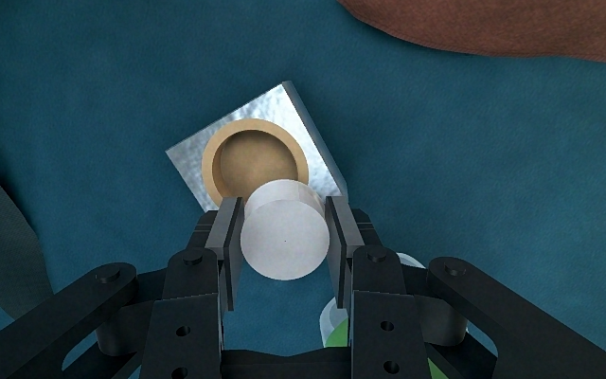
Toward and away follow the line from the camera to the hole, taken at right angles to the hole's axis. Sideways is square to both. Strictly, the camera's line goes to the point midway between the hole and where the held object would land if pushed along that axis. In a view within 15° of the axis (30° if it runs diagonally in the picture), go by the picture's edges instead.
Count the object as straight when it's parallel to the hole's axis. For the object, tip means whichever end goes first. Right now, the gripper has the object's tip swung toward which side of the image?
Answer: Left
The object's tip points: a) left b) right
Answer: a
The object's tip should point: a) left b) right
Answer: b
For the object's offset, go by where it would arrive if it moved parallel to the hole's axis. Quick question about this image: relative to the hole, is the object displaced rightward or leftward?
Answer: It's displaced rightward.
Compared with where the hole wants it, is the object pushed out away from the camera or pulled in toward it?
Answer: Pushed out
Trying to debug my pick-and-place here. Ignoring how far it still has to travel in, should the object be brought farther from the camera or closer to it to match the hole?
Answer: Closer
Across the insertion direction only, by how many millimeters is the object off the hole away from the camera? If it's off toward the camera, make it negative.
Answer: +10.2 mm
